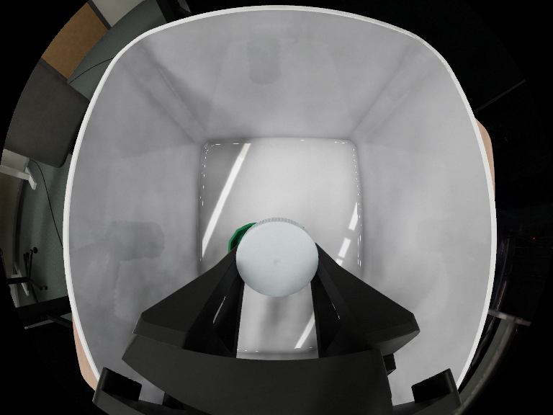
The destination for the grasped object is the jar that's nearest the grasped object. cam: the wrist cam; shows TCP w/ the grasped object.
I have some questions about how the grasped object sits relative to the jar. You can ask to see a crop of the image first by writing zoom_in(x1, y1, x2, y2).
zoom_in(200, 160, 370, 330)
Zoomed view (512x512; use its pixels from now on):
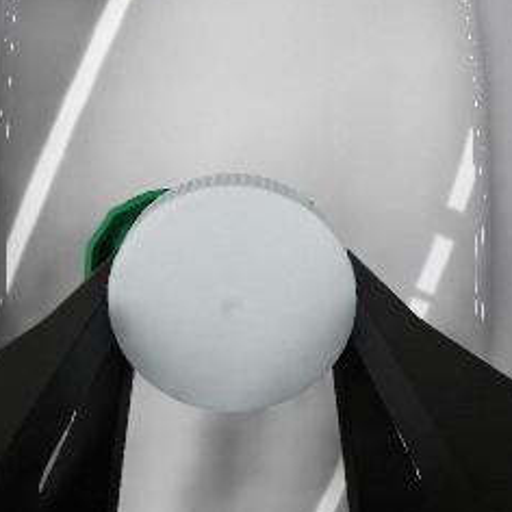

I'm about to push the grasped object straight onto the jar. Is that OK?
Not yet. Tilt the grasped object's rear end 14° toward the top of the picture, pivoting on its leading end. Shift the grasped object 13.5 mm to the left. Then push it straight on.
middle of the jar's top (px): (166, 275)
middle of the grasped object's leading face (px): (232, 288)
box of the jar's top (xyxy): [83, 190, 251, 357]
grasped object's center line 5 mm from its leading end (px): (232, 299)
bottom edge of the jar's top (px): (166, 358)
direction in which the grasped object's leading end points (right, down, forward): [0.01, -0.12, 0.99]
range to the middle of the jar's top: 11.9 cm

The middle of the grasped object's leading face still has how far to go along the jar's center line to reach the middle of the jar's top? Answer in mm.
Hard to tell from nearly end-on: about 6 to 19 mm. A look from the side would settle it.
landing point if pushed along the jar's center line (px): (232, 277)
